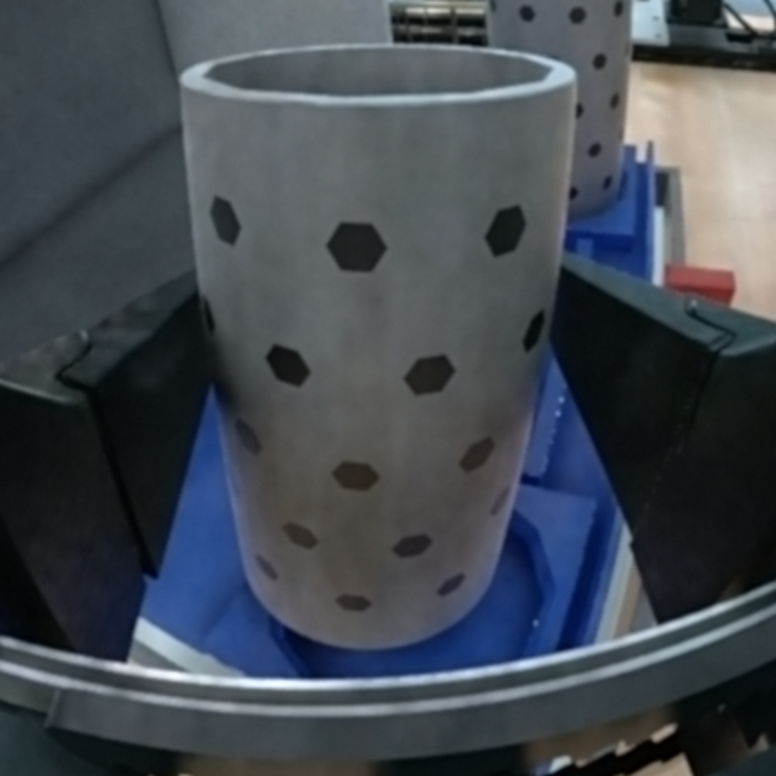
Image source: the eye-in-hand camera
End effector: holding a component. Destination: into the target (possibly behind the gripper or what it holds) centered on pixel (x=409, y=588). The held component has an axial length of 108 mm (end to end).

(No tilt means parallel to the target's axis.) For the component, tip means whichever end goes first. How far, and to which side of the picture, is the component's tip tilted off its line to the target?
8° to the left

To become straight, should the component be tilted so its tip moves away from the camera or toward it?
It should be tilted so its tip moves away from the camera.

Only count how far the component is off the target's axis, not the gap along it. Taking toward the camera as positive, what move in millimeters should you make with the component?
10.1 mm

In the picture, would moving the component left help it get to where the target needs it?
No

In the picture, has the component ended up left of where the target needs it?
Yes

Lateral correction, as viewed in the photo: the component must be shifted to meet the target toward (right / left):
Right
